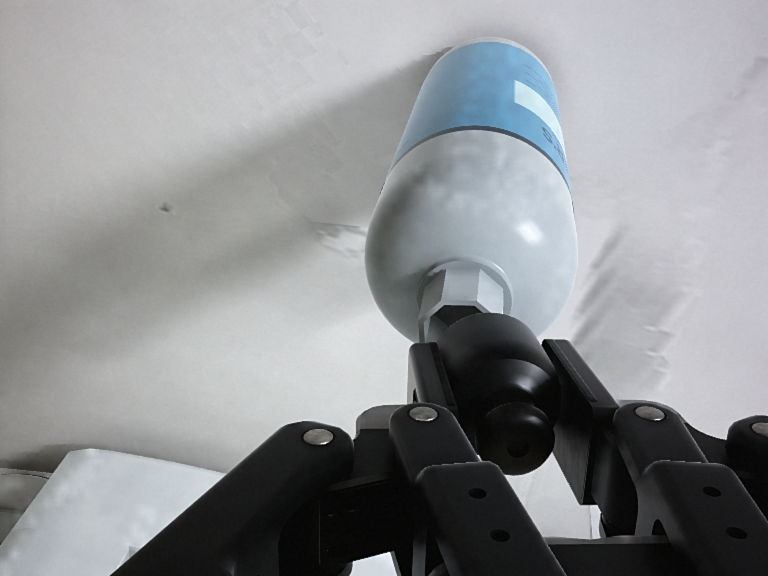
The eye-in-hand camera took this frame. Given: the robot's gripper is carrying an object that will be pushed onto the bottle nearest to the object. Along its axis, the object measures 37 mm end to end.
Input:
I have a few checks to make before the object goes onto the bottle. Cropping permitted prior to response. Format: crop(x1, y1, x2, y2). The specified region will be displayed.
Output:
crop(360, 280, 630, 550)
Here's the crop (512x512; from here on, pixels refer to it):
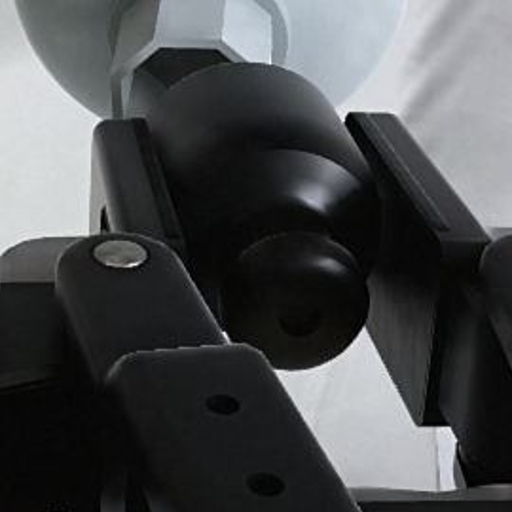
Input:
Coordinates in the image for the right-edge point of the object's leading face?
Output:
(342, 158)
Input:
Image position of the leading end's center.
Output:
(236, 156)
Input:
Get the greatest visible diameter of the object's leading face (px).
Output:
217 px
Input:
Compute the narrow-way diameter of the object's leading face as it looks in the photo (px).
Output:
190 px
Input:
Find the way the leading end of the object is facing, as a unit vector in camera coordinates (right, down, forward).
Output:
[-0.05, -0.36, 0.93]
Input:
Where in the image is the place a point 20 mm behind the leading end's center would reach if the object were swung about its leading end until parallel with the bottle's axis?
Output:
(229, 262)
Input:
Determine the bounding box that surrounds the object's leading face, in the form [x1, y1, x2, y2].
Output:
[129, 58, 343, 250]
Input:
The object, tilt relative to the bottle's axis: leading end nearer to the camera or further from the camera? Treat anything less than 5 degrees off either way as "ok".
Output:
further
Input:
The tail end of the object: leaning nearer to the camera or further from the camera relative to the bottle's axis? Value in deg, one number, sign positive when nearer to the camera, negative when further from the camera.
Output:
11
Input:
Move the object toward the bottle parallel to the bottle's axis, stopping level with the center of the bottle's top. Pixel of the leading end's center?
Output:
(239, 116)
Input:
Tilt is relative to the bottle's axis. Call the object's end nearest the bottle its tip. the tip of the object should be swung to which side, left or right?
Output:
right
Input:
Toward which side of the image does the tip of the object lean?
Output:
Left
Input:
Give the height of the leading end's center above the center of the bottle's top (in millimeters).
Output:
8.9 mm
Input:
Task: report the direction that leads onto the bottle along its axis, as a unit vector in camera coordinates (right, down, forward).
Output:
[0.16, -0.52, 0.84]
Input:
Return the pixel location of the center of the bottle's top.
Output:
(189, 105)
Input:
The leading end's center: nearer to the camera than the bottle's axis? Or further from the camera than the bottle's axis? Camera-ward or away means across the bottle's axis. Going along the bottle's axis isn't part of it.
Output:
further
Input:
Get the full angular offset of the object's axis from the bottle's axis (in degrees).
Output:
16 degrees
